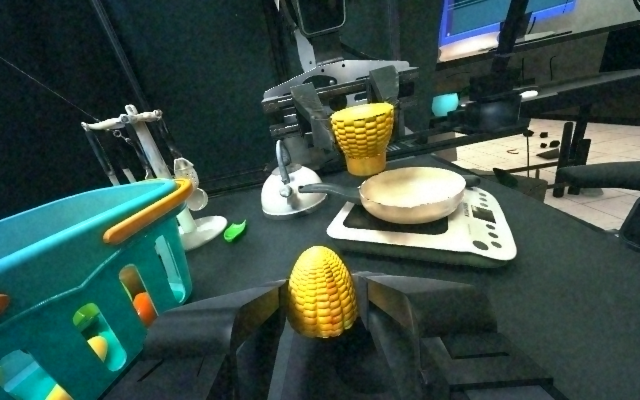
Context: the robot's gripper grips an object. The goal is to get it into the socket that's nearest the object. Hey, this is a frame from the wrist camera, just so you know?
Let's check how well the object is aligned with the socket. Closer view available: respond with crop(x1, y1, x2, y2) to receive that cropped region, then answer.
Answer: crop(210, 170, 440, 400)
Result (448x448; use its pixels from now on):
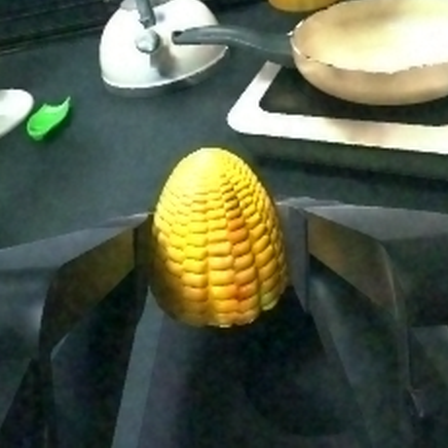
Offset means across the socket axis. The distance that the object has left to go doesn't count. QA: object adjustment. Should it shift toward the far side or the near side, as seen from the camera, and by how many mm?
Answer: Near side, 11.3 mm
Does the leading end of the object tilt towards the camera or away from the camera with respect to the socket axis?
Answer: Towards
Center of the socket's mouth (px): [307, 348]
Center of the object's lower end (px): [218, 273]
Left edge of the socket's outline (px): [235, 366]
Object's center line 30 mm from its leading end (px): [210, 179]
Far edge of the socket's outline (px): [288, 285]
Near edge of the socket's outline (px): [334, 435]
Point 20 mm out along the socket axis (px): [299, 301]
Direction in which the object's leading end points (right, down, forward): [0.08, 0.97, 0.25]
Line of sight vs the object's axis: 50°
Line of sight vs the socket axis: 32°
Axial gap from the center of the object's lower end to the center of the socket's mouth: 0.0239 m
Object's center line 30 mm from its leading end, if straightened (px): [196, 192]
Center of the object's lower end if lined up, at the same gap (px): [297, 291]
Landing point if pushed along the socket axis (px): [233, 327]
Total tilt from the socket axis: 12°
